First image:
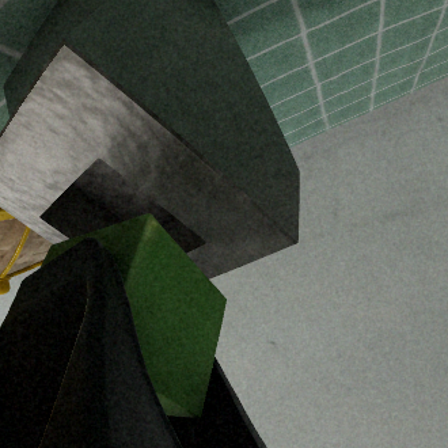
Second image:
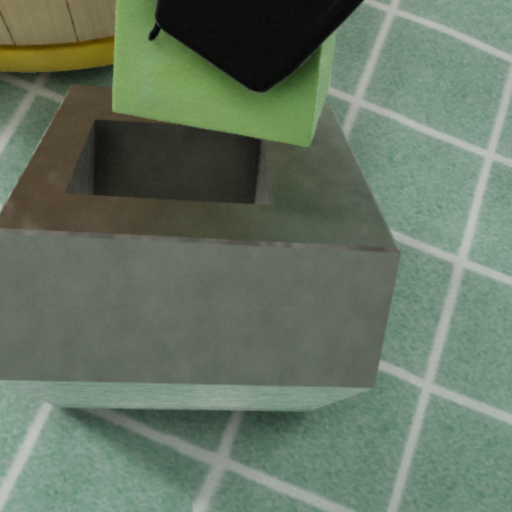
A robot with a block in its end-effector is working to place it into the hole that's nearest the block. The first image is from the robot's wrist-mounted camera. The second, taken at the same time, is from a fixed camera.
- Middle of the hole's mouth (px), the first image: (116, 228)
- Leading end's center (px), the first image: (137, 270)
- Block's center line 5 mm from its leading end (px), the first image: (131, 286)
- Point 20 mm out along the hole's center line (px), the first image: (92, 286)
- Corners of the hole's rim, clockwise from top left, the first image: (37, 216), (99, 157), (208, 242), (130, 279)
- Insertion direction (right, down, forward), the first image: [0.24, -0.73, 0.64]
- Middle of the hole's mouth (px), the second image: (176, 157)
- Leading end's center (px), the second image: (231, 103)
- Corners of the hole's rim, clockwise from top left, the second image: (95, 118), (262, 130), (276, 205), (63, 193)
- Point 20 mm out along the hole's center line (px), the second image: (182, 62)
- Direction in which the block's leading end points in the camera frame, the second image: [-0.12, 0.93, 0.35]
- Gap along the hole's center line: 14.5 mm
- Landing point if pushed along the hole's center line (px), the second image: (225, 172)
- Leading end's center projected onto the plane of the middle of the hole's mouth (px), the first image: (152, 228)

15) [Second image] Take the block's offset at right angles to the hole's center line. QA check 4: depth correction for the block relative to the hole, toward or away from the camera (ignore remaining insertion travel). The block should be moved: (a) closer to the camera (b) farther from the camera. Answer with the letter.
b

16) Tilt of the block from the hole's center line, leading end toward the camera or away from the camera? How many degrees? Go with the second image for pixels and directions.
Toward, 1 deg

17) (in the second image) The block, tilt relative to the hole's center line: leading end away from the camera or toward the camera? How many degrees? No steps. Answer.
Toward, 1 deg

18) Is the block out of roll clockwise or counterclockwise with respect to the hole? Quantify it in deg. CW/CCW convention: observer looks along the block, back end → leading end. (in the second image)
Clockwise, 14 deg

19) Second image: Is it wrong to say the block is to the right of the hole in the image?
No

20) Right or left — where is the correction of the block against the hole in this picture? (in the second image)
Left

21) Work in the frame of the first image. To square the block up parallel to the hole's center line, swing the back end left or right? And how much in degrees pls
Right, 1 deg
